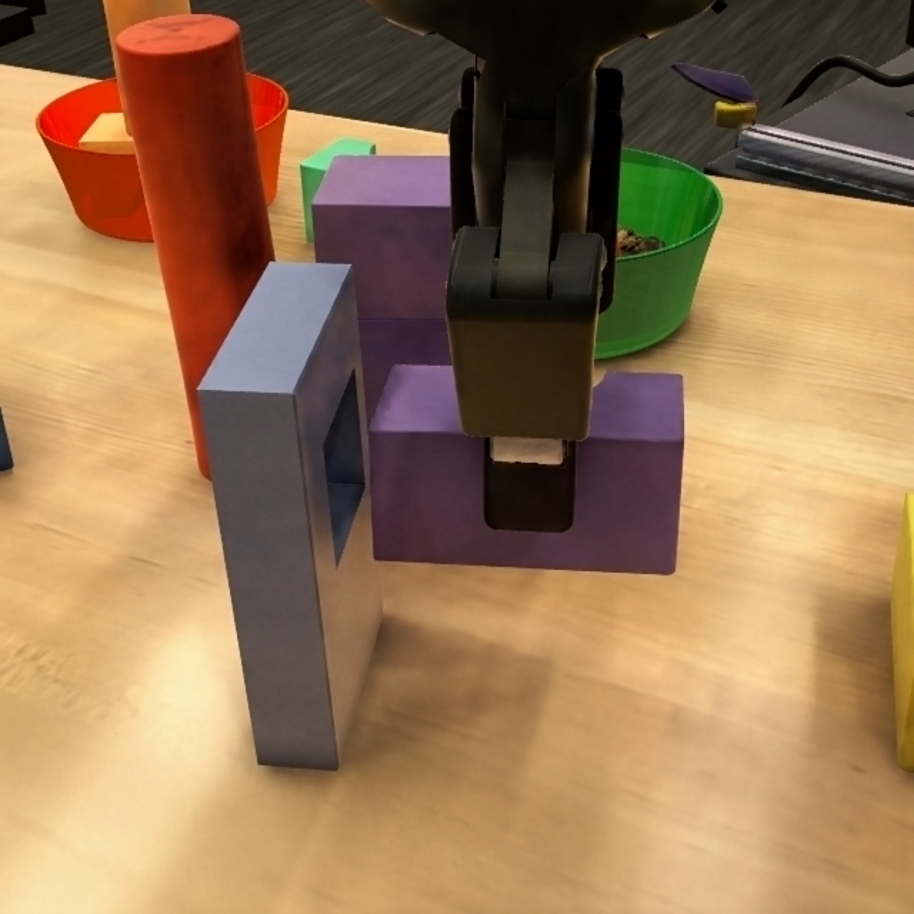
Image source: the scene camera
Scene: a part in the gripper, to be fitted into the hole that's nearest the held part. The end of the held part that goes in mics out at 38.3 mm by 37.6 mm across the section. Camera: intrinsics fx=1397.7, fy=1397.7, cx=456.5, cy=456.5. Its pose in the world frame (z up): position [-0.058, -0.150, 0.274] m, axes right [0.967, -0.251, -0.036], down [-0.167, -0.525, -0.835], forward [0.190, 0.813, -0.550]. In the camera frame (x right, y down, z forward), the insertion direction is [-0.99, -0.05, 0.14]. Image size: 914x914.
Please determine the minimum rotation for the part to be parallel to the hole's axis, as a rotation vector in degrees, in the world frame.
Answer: [0, 0, -1]
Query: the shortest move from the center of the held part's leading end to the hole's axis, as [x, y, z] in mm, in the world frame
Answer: [-0.5, -1.3, -1.6]
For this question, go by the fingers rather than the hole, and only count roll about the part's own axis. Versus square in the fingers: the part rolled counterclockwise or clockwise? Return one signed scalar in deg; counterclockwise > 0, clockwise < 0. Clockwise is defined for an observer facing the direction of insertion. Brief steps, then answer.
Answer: Across its leading end, its midline runs from (378, 394) to (385, 523)
Square in the fingers, that would run from (377, 397) to (386, 520)
So it's rolled about 5° clockwise
Final answer: -5
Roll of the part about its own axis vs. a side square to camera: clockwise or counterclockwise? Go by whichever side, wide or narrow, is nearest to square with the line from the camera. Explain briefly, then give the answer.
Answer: Across its leading end, its midline runs from (378, 394) to (385, 523)
Square to the camera, that would run from (385, 387) to (378, 534)
So it's rolled about 29° counterclockwise
Final answer: Counterclockwise
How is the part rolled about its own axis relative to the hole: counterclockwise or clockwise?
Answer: Clockwise
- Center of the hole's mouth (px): (345, 467)
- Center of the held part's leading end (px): (382, 460)
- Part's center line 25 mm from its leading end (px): (477, 465)
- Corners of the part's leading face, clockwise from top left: (391, 363), (396, 489), (372, 562), (364, 428)
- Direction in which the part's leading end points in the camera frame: [-0.99, -0.04, 0.12]
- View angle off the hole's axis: 78°
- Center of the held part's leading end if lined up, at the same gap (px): (381, 468)
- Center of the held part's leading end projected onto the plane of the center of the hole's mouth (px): (346, 459)
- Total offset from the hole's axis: 2.1 mm
